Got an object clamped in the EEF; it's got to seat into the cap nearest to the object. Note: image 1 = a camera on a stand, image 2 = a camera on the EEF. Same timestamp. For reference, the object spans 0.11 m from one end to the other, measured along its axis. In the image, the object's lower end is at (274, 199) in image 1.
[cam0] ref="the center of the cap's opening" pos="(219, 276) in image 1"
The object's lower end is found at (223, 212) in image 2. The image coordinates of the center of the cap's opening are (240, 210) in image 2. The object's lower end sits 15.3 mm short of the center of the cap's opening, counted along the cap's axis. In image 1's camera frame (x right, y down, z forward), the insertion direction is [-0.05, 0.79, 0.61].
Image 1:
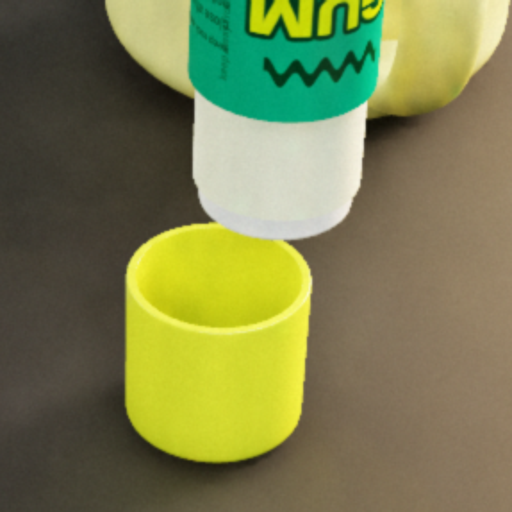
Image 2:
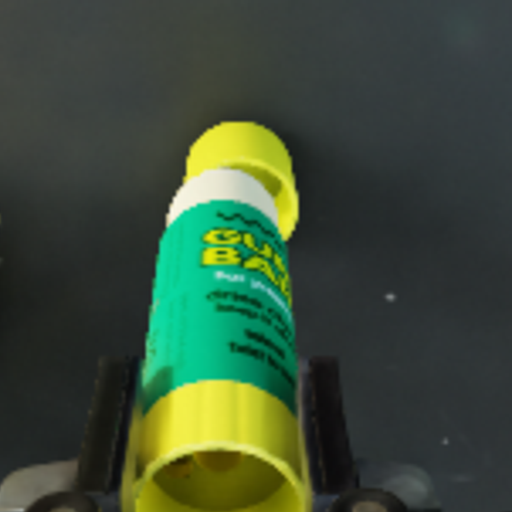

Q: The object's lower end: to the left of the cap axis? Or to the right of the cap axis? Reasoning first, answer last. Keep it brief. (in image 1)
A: Leading end at (274, 199), cap at (219, 276)
Gap along the axis ≈ 15.3 mm
Pushed straight in, it lands at (270, 275)
Its miss has a component of 51.2 px right
Scale that way ≈ 6.04 px/mm
Offset = 51.2 / 6.04 = 8.5 mm
Answer: right
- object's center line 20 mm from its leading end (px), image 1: (281, 92)
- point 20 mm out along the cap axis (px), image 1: (223, 175)
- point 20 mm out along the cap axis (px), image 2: (242, 245)
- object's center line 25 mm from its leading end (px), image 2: (222, 259)
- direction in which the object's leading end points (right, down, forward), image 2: [-0.01, -0.42, 0.91]
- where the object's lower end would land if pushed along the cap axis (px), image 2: (223, 186)
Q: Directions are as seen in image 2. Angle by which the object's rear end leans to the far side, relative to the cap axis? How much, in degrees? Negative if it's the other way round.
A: 0
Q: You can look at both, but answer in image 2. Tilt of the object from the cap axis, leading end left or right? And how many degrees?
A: right, 1°
